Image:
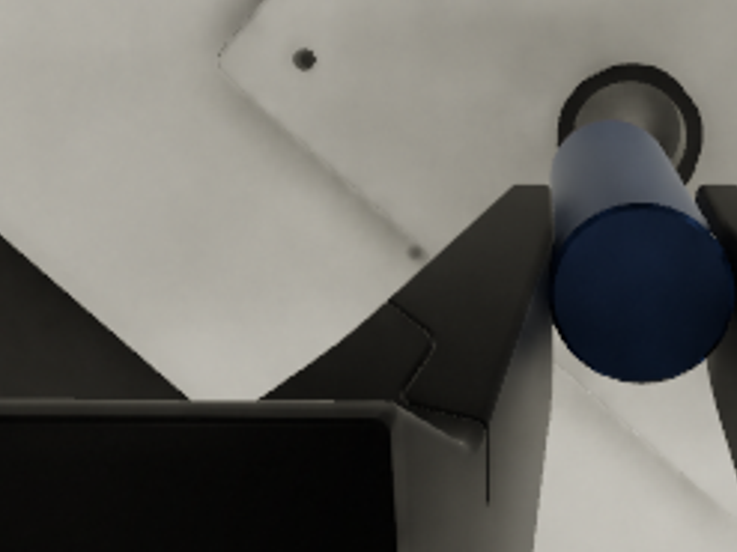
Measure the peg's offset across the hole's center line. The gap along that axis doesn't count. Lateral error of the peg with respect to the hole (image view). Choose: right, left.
Left
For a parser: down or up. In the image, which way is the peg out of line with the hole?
down
